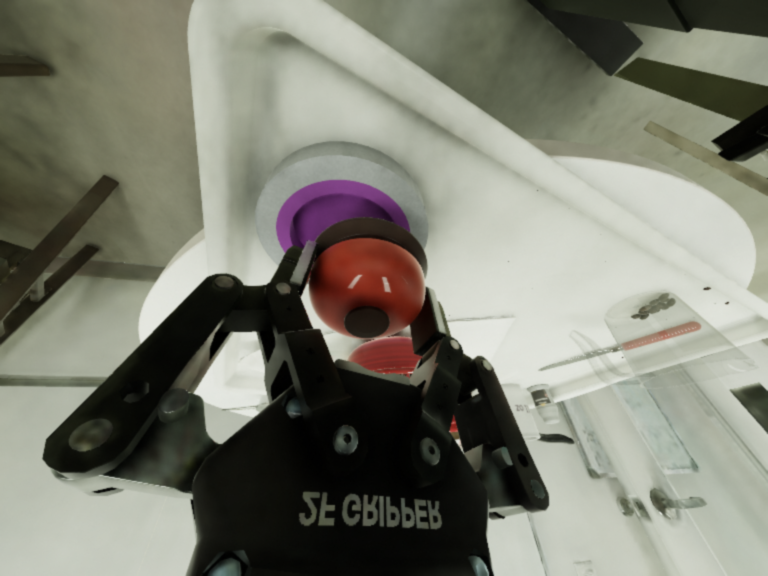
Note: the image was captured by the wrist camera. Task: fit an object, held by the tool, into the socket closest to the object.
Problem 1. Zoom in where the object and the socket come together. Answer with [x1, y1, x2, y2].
[210, 110, 500, 400]
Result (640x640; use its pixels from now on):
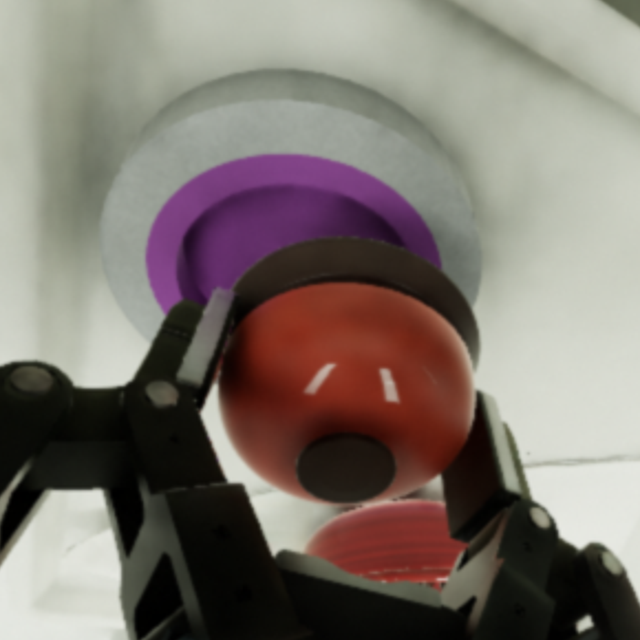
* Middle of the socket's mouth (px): x=298, y=291
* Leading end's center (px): x=350, y=349
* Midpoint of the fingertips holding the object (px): x=349, y=355
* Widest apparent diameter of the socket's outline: 240 px
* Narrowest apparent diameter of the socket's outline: 181 px
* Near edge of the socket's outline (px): x=296, y=183
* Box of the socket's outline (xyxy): [175, 184, 415, 366]
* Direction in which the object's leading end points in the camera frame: [0.00, -0.70, 0.72]
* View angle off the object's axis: 40 degrees
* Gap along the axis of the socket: 28.1 mm
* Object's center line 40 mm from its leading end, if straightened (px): x=352, y=473
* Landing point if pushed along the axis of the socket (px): x=348, y=283
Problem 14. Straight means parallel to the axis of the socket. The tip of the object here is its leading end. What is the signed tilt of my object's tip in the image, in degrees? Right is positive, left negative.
4°
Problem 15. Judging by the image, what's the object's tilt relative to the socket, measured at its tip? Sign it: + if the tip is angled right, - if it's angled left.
4°
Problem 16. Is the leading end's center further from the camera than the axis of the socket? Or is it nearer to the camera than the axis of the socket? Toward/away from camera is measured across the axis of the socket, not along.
Nearer
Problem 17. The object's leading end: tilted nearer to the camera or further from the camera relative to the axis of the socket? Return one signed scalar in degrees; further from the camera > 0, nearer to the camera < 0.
+7
